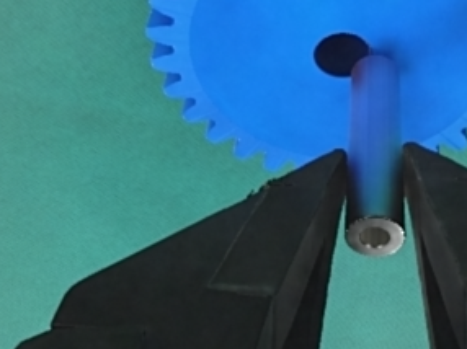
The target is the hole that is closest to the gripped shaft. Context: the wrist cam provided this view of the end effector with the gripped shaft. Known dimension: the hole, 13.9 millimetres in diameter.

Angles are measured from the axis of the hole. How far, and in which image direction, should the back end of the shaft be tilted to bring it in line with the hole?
2° to the right
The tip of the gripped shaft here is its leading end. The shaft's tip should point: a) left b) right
a
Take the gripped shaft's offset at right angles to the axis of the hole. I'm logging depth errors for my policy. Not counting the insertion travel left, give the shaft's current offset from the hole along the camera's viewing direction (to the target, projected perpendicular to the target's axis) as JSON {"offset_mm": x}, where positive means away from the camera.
{"offset_mm": 2.7}
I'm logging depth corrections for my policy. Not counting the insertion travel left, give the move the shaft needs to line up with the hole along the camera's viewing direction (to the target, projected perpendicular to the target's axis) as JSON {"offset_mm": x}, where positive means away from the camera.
{"offset_mm": -2.7}
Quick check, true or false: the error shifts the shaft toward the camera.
False
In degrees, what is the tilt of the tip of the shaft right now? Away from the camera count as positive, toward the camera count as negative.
+5°
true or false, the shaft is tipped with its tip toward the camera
false
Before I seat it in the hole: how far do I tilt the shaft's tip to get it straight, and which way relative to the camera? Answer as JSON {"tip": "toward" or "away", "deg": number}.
{"tip": "toward", "deg": 5}
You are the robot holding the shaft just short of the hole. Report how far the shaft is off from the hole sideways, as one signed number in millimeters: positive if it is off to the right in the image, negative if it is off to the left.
+8.0 mm
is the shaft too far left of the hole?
no
